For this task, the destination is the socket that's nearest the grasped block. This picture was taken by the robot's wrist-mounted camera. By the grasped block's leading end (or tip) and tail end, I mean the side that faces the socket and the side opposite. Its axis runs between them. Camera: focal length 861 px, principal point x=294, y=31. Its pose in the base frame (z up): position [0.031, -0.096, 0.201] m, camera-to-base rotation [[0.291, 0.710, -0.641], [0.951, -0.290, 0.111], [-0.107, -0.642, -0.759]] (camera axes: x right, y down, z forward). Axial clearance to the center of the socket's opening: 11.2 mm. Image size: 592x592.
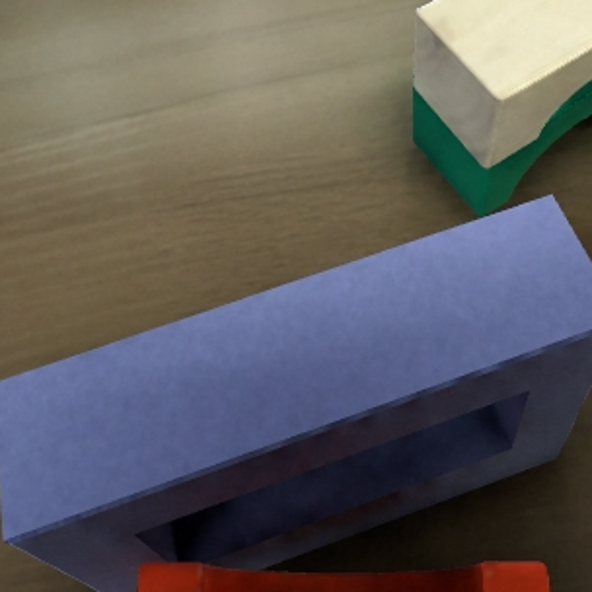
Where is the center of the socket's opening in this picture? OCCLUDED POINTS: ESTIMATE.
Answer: x=344, y=486
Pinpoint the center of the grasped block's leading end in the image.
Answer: x=340, y=570
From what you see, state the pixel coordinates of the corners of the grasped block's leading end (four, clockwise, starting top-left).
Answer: x=139, y=559, x=546, y=561, x=511, y=579, x=167, y=577
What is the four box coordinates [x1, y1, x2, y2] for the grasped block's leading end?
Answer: [139, 559, 546, 579]
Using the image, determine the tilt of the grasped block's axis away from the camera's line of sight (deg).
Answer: 85
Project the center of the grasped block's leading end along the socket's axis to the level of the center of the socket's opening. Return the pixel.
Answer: x=318, y=496
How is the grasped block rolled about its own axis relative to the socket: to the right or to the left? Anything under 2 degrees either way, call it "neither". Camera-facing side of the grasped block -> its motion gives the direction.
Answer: right
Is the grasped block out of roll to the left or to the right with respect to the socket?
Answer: right
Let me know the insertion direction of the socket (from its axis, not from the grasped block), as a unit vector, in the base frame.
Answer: [-1.00, 0.00, 0.00]
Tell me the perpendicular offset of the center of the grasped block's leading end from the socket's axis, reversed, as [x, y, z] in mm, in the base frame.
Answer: [0.0, 4.5, -0.1]
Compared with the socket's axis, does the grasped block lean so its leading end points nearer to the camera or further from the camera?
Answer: nearer
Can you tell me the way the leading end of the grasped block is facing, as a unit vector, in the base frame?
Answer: [-0.95, 0.30, 0.06]
